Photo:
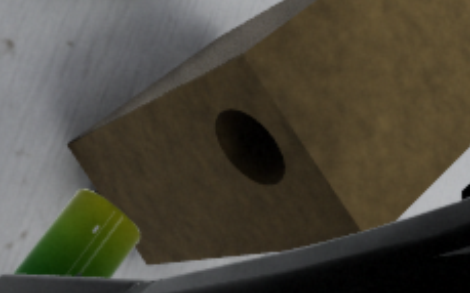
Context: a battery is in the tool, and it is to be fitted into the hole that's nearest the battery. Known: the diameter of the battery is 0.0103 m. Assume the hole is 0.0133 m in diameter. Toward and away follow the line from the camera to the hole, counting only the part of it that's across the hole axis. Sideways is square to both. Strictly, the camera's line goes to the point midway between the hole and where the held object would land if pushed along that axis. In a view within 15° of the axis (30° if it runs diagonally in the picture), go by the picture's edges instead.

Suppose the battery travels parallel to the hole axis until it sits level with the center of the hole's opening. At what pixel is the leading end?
(238, 112)

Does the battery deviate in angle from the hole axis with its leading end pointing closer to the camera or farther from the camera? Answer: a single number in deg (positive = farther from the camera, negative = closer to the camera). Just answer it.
-12

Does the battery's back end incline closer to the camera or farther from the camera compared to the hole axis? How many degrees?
Farther, 12°

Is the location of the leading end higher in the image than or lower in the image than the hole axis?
Higher

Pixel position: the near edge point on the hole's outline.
(269, 132)

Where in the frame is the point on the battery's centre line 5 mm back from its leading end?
(88, 240)

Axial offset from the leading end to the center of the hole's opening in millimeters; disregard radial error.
25.1 mm

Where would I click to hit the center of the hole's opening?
(248, 147)

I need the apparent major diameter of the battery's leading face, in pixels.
79 px

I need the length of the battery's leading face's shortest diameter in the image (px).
14 px

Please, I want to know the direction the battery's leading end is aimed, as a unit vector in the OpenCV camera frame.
[0.61, -0.73, 0.30]

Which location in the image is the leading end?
(112, 210)

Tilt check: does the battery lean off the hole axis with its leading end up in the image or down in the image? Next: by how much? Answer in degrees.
Up, 14°

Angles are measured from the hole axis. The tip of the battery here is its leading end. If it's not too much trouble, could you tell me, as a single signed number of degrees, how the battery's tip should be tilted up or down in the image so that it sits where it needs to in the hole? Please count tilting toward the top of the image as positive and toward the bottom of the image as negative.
-14°

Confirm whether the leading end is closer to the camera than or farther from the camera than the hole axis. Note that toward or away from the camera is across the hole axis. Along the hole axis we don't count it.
Closer

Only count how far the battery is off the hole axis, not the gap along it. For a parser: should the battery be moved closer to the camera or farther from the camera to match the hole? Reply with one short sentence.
It should be moved farther from the camera.
